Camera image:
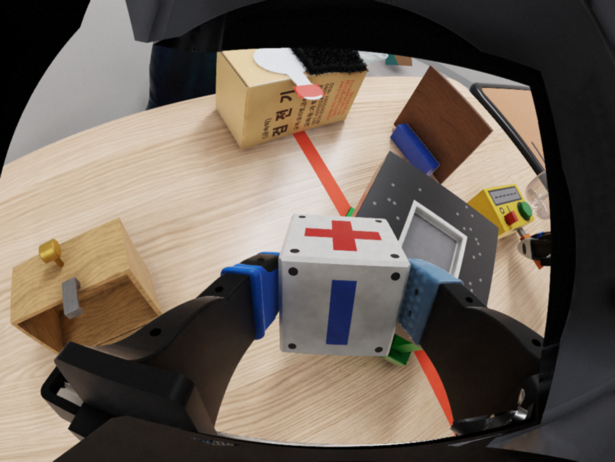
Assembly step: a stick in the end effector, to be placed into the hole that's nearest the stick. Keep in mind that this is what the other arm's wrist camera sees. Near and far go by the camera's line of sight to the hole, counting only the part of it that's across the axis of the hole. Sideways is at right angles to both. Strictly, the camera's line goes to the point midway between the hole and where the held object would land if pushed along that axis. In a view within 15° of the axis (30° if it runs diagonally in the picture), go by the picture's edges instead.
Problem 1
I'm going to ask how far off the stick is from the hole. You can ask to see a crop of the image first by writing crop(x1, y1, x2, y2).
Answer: crop(470, 180, 570, 280)
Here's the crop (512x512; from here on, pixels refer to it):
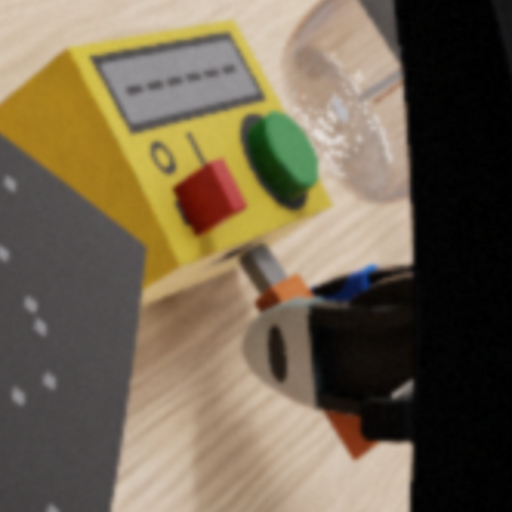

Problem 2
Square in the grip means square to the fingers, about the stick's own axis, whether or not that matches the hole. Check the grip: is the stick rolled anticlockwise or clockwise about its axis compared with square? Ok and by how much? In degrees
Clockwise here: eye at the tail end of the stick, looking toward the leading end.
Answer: Hard to tell from this view: somewhere between 27° clockwise and 11° anticlockwise. A closer look or another angle would help.

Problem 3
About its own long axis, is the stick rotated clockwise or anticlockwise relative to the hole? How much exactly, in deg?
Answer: Can't tell exactly from this view: probably between 26° clockwise and 12° anticlockwise. I'd look again from closer, or from another side.

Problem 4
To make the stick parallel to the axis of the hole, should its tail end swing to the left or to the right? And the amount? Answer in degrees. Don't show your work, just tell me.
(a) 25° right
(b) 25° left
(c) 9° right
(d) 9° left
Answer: d

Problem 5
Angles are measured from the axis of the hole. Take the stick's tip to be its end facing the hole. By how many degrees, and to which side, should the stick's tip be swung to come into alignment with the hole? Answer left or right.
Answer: 9 degrees, right

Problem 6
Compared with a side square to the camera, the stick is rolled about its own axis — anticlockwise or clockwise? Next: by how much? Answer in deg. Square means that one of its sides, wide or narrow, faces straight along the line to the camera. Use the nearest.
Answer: Hard to tell from this view: somewhere between 9° anticlockwise and 46° anticlockwise. A closer look or another angle would help.

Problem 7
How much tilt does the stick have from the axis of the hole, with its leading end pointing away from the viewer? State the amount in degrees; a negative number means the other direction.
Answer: 4

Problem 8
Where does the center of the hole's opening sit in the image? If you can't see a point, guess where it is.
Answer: (232, 254)

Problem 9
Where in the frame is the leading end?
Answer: (250, 250)

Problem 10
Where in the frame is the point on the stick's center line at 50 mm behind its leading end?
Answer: (338, 384)

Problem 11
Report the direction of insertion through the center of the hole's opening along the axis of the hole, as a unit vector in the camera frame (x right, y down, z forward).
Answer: [-0.30, -0.88, 0.36]

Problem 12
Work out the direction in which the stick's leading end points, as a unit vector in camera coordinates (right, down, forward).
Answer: [-0.36, -0.79, 0.49]

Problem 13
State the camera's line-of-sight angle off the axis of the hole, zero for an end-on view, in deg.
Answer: 85°

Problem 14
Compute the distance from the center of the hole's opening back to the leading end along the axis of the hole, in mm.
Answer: 1.4 mm

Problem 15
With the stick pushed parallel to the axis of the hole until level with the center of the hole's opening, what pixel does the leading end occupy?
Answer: (248, 246)

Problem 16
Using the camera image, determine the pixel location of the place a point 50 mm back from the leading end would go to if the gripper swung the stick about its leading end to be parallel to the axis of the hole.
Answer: (317, 398)
